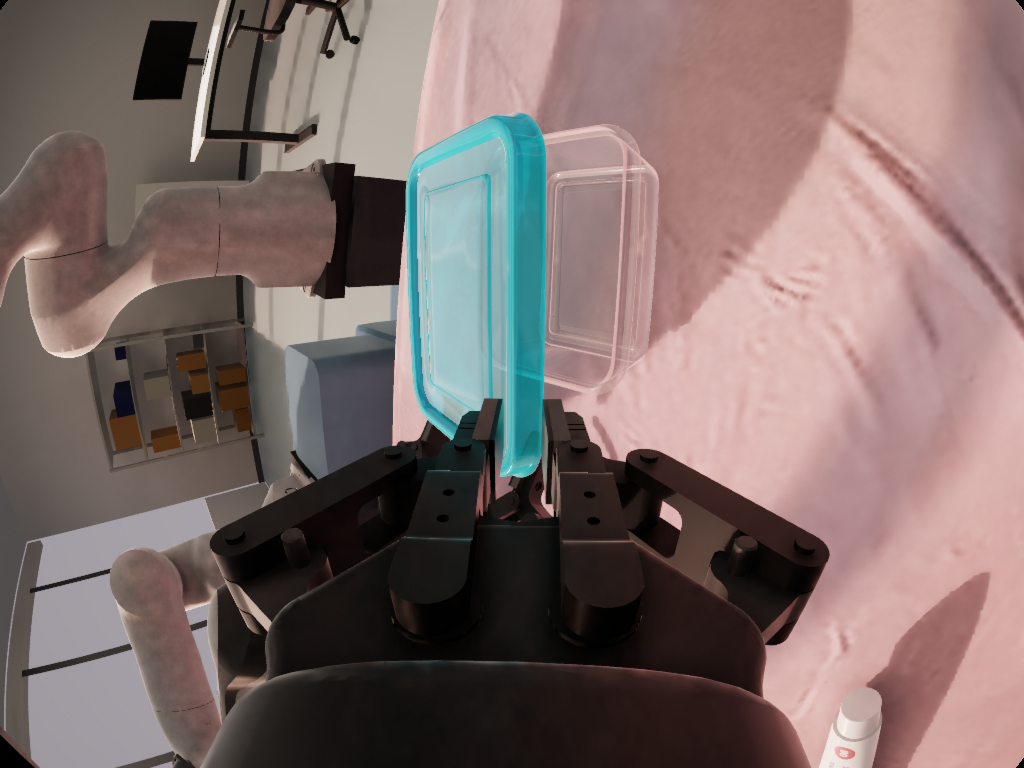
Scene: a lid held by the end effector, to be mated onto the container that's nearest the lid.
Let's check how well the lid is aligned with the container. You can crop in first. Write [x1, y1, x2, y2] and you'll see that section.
[280, 0, 830, 550]
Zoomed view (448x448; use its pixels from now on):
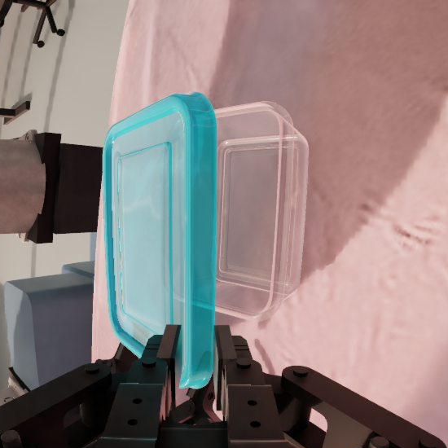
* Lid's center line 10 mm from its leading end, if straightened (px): [139, 240]
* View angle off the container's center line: 41°
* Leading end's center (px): [154, 239]
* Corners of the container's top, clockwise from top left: [164, 120], [283, 98], [269, 325], [158, 294]
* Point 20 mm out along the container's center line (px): [190, 206]
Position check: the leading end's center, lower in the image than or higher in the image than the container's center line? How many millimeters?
19 mm lower
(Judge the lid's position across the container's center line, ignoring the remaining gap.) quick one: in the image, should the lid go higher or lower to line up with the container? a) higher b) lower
a
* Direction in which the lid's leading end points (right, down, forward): [0.84, -0.17, 0.52]
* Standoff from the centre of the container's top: 51 mm
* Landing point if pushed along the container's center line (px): [215, 237]
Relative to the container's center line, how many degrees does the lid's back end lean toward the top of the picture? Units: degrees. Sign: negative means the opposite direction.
-3
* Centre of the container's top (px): [212, 208]
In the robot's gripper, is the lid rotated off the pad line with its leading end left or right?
Right
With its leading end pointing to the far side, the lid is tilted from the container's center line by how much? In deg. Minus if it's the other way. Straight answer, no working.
-13
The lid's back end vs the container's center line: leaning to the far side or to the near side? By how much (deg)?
13° to the far side
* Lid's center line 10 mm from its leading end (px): [137, 241]
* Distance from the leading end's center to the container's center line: 20 mm
